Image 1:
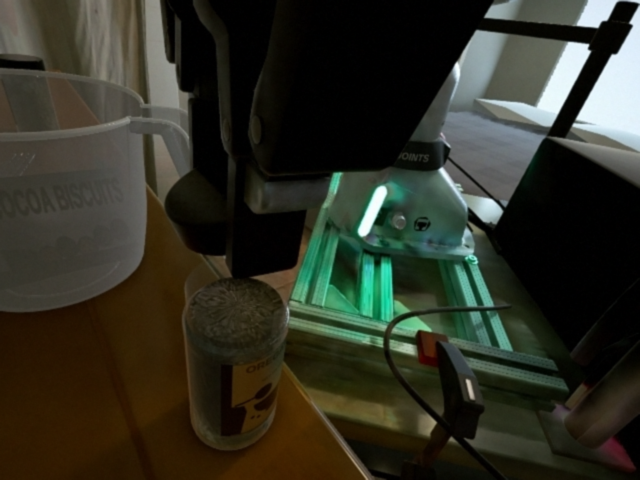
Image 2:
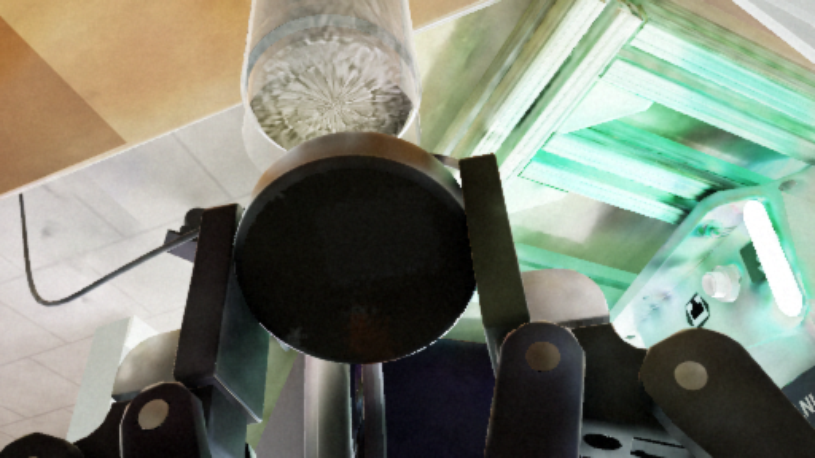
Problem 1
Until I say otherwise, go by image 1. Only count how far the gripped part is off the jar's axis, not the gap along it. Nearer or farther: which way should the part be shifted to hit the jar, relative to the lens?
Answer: Nearer
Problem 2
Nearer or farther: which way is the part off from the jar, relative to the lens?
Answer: Farther
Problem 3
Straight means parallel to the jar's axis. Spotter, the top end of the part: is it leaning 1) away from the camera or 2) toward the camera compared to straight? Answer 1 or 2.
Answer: 2
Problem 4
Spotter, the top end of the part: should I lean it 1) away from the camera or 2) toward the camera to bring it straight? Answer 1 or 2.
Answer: 1
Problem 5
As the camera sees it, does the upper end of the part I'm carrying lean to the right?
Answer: No
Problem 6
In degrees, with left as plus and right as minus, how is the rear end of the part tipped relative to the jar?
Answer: +19°
